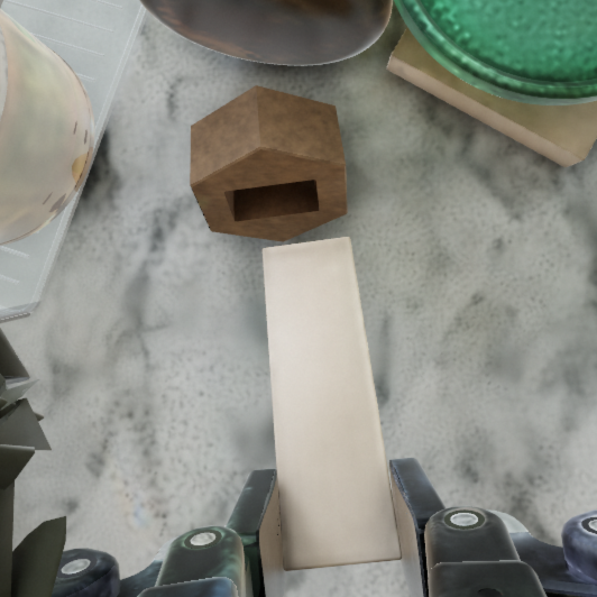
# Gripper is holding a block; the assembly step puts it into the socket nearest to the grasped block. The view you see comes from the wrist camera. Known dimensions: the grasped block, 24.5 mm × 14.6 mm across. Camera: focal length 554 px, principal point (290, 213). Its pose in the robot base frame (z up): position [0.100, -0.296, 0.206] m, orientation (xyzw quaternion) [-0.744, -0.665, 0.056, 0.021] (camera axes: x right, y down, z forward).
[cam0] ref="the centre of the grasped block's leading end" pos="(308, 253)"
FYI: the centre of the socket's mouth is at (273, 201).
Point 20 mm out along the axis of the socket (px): (278, 260)
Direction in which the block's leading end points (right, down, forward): [-0.09, -0.85, 0.53]
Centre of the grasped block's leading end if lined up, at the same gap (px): (277, 253)
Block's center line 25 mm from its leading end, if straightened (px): (318, 337)
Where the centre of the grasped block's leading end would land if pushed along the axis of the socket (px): (302, 201)

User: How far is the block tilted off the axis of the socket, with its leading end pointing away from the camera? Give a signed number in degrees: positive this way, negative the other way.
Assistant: -1

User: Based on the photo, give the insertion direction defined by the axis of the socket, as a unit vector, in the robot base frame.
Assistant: [-0.90, -0.01, -0.44]

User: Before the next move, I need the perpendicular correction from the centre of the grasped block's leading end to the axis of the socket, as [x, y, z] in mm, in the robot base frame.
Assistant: [-0.8, -8.5, 1.9]

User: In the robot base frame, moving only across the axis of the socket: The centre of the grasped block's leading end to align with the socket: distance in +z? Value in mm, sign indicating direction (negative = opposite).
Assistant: 2

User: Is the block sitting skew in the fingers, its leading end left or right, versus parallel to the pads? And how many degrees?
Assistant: 1° left

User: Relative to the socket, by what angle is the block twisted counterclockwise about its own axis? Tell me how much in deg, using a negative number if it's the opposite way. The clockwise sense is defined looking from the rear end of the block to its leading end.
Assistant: 1

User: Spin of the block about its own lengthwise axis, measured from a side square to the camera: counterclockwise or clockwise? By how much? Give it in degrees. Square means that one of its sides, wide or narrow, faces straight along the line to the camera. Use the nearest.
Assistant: 3° counterclockwise
